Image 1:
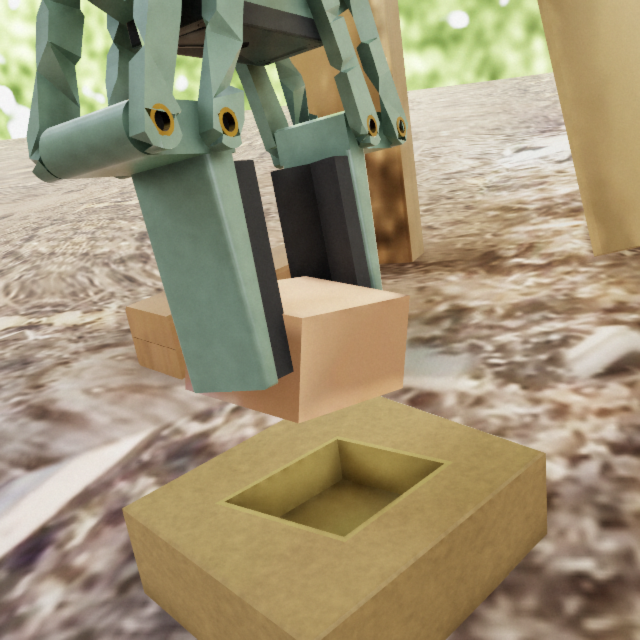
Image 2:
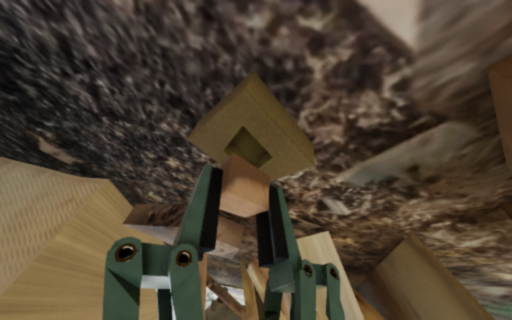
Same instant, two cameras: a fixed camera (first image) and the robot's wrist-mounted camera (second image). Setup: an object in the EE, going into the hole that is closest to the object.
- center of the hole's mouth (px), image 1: [335, 482]
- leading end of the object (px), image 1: [296, 388]
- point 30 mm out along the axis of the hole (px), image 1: [321, 386]
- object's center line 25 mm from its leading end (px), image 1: [299, 297]
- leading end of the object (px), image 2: [242, 173]
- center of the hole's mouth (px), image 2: [247, 153]
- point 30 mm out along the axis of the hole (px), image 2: [240, 179]
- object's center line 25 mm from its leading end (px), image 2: [237, 205]
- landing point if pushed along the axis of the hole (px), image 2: [249, 147]
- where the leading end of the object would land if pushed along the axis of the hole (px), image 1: [310, 481]

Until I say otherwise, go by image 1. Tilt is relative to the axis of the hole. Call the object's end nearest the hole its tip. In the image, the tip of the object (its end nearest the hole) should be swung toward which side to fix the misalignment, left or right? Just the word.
right

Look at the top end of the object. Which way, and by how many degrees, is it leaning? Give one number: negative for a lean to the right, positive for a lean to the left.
-9.9°

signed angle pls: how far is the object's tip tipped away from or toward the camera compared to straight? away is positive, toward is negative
-4.4°

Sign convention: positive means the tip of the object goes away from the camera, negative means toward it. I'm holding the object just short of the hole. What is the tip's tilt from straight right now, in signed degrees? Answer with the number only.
-4.4

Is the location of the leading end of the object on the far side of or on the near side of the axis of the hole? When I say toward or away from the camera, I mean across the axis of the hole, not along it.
far side

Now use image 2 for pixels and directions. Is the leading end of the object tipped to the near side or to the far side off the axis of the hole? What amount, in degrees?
near side, 8.3°

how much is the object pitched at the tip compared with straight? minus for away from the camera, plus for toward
+8.3°
